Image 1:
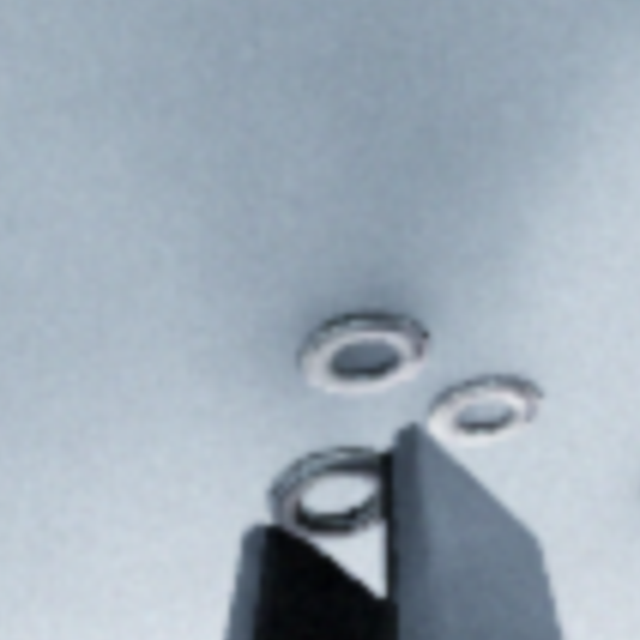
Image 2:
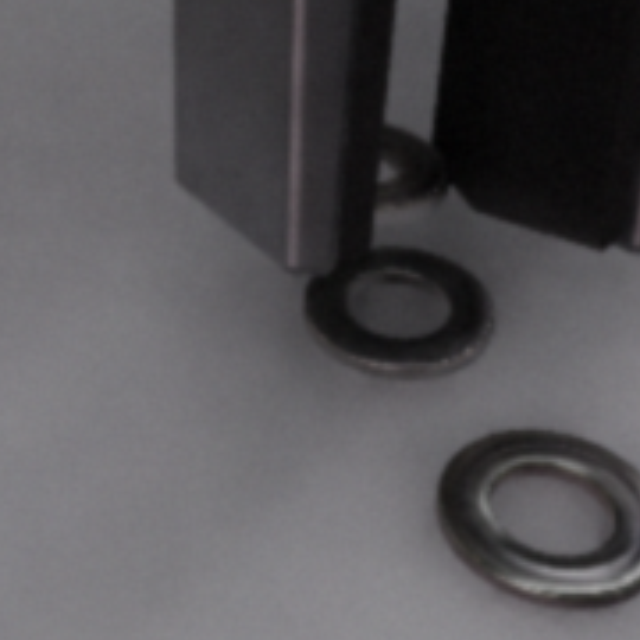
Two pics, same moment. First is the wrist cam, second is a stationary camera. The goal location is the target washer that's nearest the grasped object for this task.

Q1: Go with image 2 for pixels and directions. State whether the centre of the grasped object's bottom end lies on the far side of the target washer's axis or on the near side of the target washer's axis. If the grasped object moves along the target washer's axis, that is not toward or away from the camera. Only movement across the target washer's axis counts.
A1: near side
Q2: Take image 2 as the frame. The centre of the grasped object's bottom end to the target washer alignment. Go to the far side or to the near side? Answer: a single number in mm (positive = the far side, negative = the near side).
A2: +3
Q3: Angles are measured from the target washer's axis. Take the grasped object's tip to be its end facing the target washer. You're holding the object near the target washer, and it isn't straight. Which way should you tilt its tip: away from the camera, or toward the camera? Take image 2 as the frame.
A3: away
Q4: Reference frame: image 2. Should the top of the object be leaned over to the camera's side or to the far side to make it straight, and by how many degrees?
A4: To the camera's side, 9.5 degrees.
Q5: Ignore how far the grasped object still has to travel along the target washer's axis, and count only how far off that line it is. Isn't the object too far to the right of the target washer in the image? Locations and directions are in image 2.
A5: No
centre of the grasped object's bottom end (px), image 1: [336, 490]
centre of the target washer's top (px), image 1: [365, 360]
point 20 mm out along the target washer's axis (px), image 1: [384, 481]
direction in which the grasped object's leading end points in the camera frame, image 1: [-0.18, -0.74, 0.65]
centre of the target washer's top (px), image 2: [398, 303]
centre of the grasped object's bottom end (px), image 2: [342, 174]
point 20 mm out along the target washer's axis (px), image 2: [424, 152]
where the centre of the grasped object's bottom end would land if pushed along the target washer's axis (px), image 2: [325, 310]
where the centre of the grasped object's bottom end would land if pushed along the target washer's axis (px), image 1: [322, 379]
